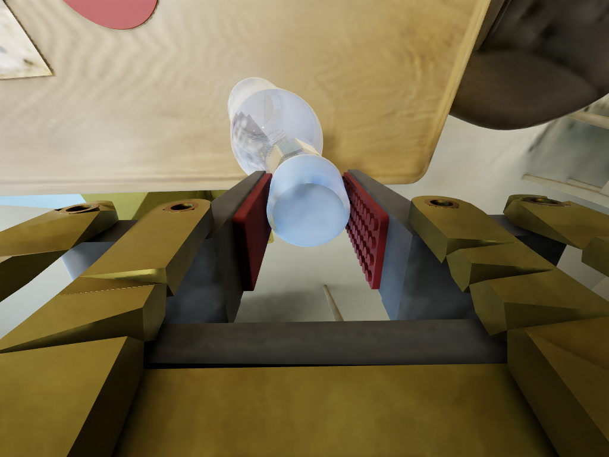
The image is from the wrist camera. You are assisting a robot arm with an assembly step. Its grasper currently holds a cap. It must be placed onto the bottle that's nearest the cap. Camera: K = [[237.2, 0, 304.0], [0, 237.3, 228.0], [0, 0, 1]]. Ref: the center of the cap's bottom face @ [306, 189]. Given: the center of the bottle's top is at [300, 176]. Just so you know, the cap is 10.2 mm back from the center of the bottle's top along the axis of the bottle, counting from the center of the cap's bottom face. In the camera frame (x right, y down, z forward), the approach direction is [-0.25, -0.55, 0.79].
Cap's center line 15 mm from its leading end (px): [308, 206]
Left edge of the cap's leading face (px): [270, 189]
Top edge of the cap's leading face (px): [307, 153]
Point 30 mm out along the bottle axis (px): [320, 207]
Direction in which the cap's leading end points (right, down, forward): [-0.02, -0.58, 0.81]
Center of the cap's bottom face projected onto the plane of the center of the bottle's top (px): [301, 180]
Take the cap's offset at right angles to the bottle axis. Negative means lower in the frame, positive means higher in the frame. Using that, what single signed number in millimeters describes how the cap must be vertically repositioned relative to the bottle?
+1.8 mm
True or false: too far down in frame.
True
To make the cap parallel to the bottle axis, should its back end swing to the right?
Yes
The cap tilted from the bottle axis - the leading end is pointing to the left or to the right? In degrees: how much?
13 degrees right
